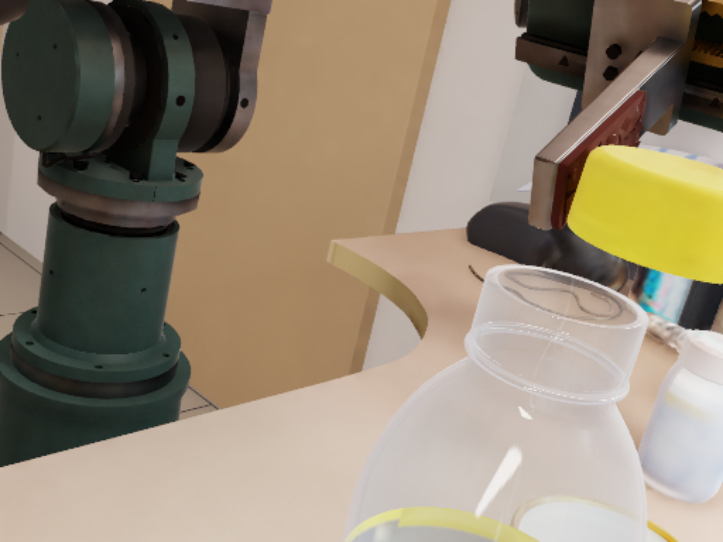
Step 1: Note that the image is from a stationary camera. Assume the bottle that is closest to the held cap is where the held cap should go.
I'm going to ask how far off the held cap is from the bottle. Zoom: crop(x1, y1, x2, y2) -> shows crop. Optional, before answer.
crop(373, 130, 723, 480)
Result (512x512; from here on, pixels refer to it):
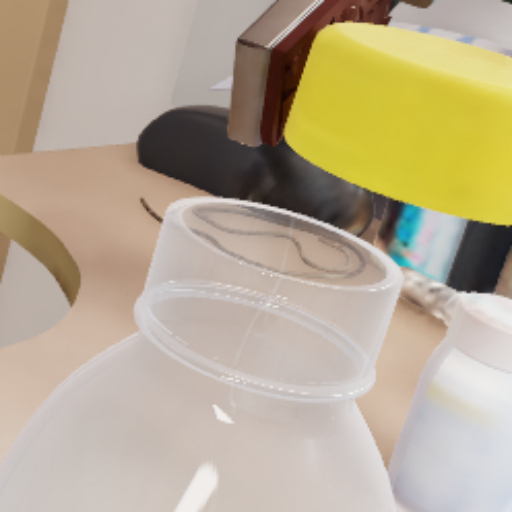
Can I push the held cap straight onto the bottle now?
Not yet. Shift the held cap 15.7 mm to the left and 3.8 mm further from the camera. Then push it straight on.
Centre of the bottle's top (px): (283, 242)
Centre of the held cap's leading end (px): (420, 173)
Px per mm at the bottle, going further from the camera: 1.9
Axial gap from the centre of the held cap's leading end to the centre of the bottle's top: 17.1 mm
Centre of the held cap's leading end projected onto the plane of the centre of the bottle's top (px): (384, 281)
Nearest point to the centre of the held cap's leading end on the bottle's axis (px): (316, 137)
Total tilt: 0.6 deg
